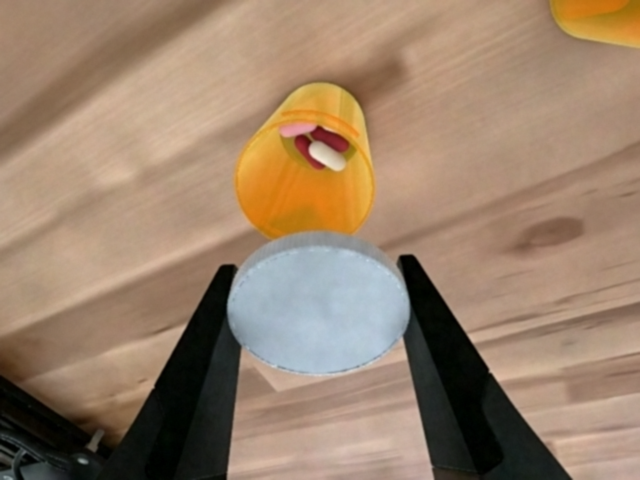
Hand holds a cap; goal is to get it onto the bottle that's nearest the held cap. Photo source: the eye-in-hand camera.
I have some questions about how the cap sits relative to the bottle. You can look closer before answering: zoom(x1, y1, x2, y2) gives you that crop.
zoom(140, 50, 490, 400)
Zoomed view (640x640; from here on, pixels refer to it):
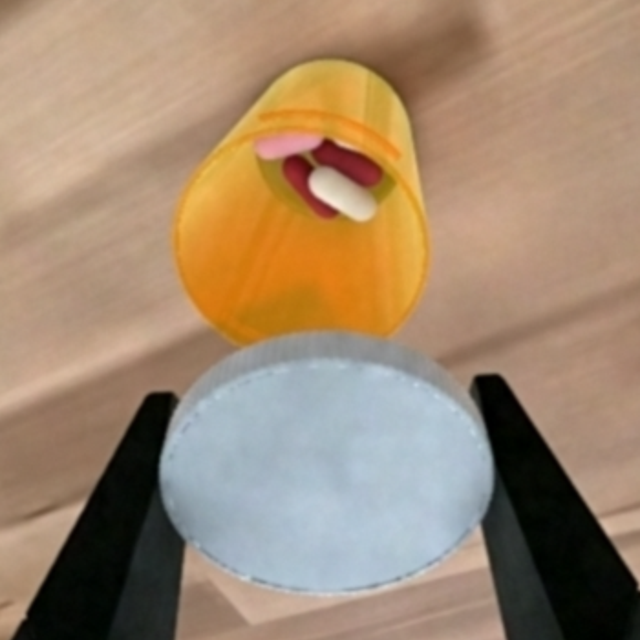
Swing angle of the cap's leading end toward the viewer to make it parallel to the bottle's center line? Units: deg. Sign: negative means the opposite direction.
0
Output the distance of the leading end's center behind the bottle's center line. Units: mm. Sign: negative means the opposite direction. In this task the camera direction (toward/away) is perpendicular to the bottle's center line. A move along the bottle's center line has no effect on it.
19.3
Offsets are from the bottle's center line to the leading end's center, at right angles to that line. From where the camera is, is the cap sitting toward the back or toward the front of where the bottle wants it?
back
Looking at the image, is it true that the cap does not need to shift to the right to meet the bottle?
Yes
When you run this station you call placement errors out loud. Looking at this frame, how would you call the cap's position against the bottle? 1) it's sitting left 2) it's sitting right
2
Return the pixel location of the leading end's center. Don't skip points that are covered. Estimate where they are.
(326, 462)
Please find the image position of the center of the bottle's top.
(299, 259)
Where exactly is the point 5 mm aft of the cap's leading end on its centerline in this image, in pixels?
(327, 487)
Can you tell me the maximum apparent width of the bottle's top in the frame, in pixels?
259 px
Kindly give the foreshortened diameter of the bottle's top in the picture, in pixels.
232 px
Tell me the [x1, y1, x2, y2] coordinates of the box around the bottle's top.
[172, 127, 429, 365]
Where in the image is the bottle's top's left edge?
(170, 235)
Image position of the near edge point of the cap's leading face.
(356, 330)
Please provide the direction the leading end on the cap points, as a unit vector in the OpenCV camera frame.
[-0.01, -0.56, 0.83]
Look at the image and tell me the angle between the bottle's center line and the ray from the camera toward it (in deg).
26°
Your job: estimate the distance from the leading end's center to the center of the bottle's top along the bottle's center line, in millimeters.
24.4 mm
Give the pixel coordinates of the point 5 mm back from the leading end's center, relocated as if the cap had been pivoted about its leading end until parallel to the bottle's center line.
(323, 487)
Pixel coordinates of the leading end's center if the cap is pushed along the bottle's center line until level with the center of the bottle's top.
(338, 366)
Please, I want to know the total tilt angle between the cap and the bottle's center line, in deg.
5°
